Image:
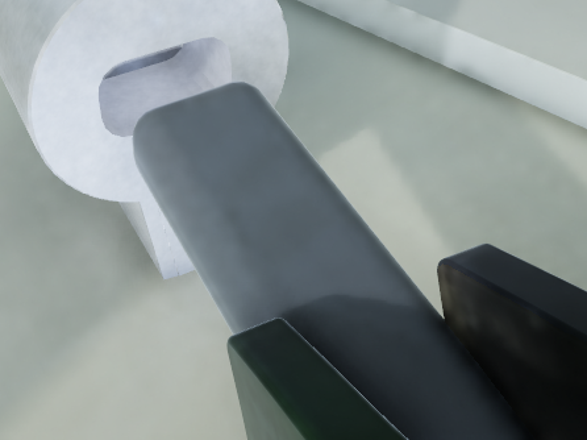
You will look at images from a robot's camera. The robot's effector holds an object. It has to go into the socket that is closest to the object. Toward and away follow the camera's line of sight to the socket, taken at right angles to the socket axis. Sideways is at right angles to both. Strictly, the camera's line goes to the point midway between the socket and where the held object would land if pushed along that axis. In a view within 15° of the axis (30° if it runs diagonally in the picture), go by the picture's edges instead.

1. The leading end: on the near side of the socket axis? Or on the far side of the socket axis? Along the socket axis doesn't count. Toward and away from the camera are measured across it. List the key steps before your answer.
Leading end at (188, 113), socket at (167, 87)
Gap along the axis ≈ 11.1 mm
Pushed straight in, it lands at (162, 82)
Its miss has a component of 6.8 px to the near side
Scale that way ≈ 4.31 px/mm
Offset = 6.8 / 4.31 = 1.6 mm
Final answer: near side

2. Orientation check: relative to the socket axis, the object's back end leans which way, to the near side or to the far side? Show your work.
If it were straight, the object would be seen about 41° from end-on
It's seen about 50° from end-on
Its back end leans 50 - 41 = 9° to the far side, so its leading end points to the near side
Final answer: far side

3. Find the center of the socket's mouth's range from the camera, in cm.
15.1 cm

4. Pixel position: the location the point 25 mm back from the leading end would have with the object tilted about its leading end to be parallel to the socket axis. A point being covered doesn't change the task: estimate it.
(258, 199)
